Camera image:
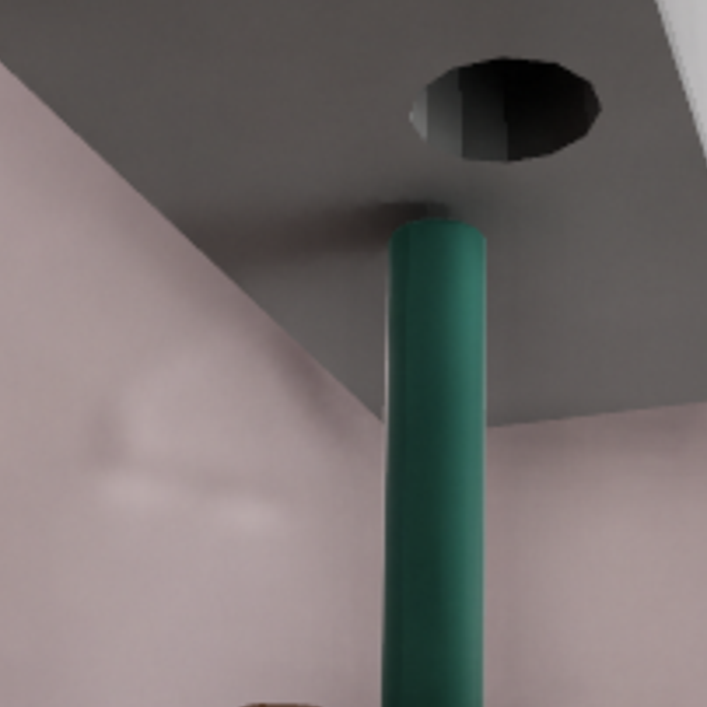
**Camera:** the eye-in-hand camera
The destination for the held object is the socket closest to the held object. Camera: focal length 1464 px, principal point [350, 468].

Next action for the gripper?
Swing the held object's rear end 6° closer to the camera, pivoting on its leading end. Shift the held object 3.3 mm right and 9.4 mm closer to the camera. Then guide it straight in.
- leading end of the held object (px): [437, 234]
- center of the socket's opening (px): [504, 113]
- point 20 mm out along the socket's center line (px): [513, 536]
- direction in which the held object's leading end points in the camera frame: [0.02, -0.98, 0.22]
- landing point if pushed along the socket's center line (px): [437, 215]
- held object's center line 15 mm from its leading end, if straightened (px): [438, 513]
